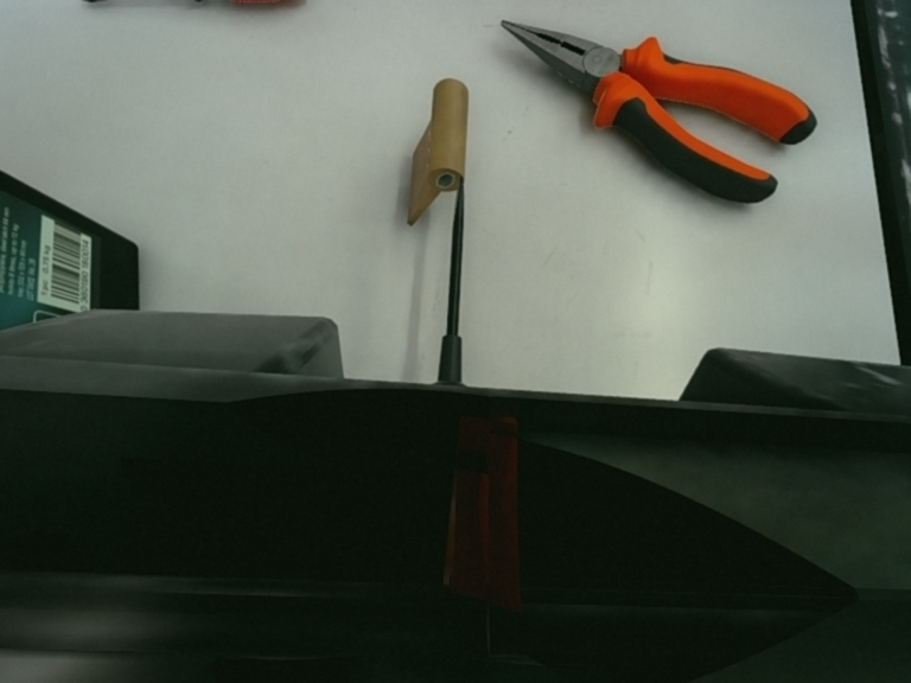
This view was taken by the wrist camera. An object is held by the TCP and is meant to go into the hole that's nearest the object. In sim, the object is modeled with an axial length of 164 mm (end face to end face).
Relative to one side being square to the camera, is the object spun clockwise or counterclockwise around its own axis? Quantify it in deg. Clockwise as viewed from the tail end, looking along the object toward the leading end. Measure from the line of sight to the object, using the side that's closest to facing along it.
Can't tell exactly from this view: probably between 32° clockwise and 4° clockwise. A closer look or another angle would help.
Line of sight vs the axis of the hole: 55°
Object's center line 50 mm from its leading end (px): (454, 294)
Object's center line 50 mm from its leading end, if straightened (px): (454, 294)

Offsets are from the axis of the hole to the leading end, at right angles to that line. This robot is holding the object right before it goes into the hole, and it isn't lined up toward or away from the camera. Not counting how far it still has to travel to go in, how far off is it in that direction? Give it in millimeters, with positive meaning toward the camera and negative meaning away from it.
+3.9 mm

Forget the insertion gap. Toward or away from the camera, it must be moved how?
Away from the camera
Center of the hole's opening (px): (445, 180)
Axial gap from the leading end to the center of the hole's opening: 1.7 mm
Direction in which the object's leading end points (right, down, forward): [0.05, -0.98, 0.20]

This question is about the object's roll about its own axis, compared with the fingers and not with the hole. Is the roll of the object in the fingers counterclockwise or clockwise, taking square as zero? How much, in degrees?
Hard to tell from this view: probably between 18° clockwise and 10° counterclockwise. A closer look or another angle would help.
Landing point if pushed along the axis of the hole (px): (460, 175)
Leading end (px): (460, 179)
